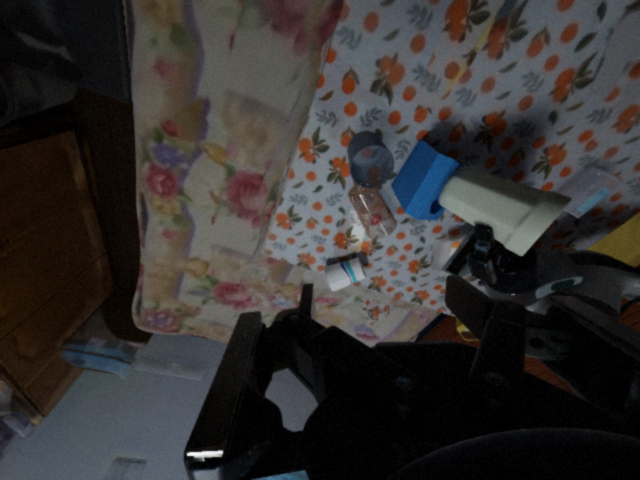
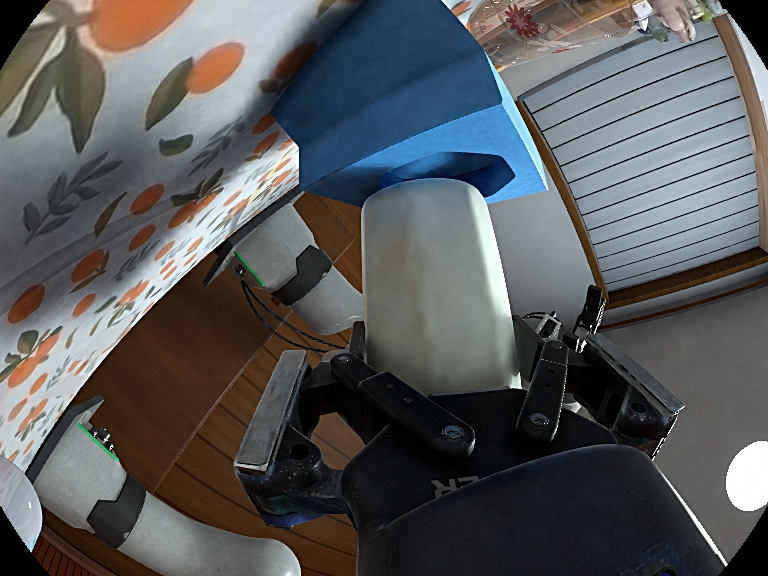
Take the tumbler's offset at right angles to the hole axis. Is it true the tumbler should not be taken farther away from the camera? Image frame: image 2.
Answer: Yes

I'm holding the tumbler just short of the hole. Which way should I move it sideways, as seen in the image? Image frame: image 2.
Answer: Right.
